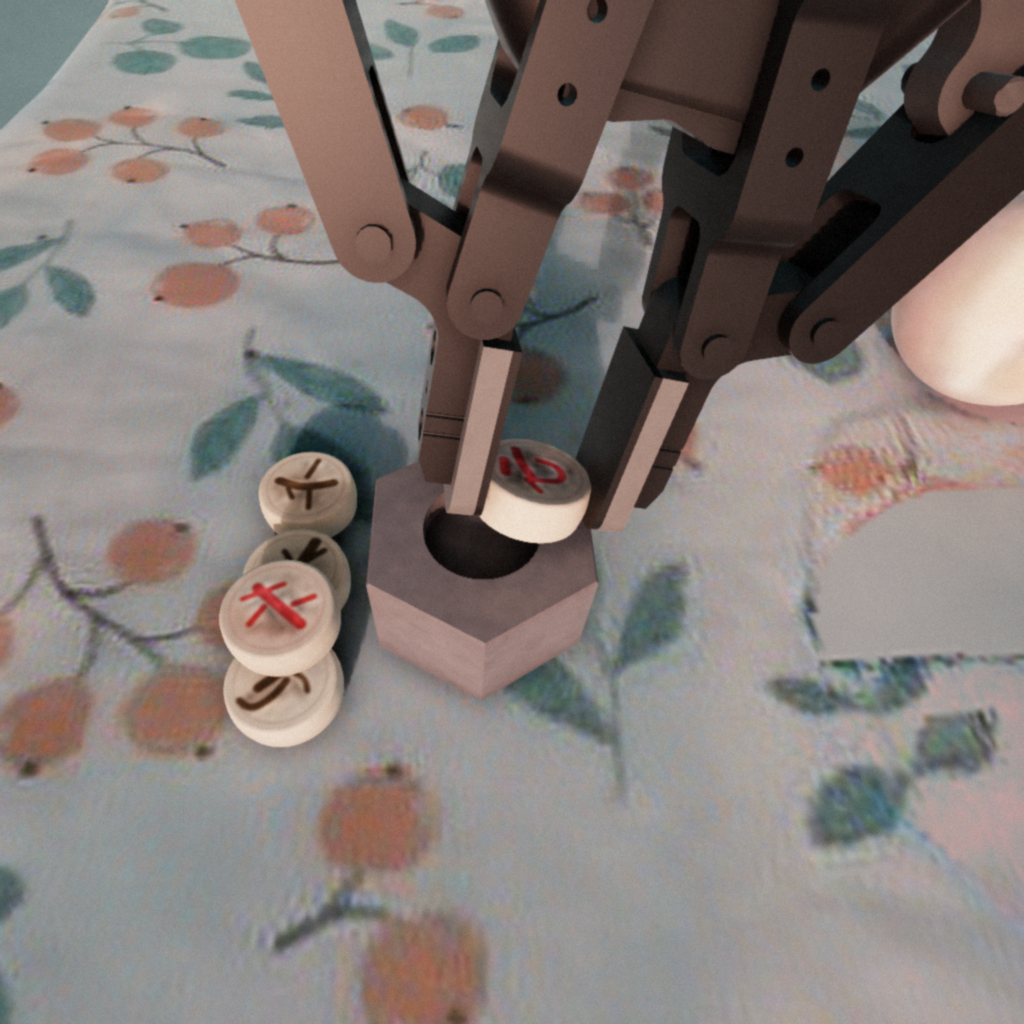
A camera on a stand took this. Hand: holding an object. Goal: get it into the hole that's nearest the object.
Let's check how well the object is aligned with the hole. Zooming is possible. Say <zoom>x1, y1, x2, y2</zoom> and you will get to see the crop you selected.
<zoom>360, 380, 660, 680</zoom>
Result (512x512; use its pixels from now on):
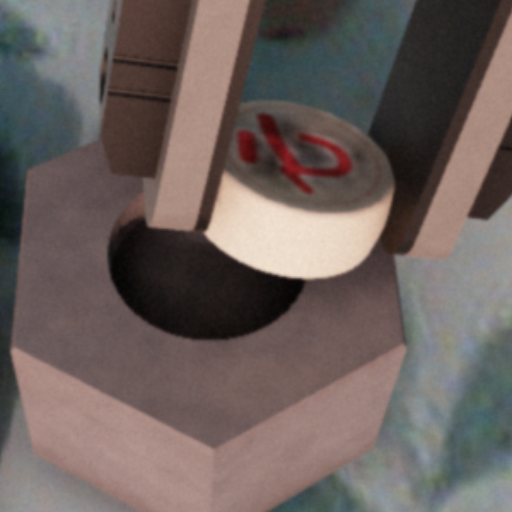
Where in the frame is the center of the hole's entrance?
(209, 252)
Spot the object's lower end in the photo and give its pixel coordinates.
(281, 217)
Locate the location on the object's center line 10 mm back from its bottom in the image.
(301, 154)
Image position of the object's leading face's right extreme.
(373, 237)
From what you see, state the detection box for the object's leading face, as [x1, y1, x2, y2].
[186, 159, 373, 282]
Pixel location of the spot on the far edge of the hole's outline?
(217, 173)
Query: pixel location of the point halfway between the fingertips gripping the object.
(301, 155)
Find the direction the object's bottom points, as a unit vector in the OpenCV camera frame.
[-0.24, 0.77, 0.60]
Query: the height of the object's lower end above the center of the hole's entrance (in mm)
5.0
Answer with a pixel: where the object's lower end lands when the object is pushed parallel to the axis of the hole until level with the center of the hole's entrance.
(278, 239)
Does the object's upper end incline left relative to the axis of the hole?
no
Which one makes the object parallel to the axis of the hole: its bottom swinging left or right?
right
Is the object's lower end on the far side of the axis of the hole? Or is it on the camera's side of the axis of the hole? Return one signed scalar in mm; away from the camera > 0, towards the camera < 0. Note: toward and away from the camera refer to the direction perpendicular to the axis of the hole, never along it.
+3.0
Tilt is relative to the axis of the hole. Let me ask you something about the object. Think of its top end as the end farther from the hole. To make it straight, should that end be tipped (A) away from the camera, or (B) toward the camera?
B
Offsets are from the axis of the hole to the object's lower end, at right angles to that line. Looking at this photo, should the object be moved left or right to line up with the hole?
It should be moved left.
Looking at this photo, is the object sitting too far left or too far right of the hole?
It's sitting too far right.
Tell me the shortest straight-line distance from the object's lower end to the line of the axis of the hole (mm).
9.3
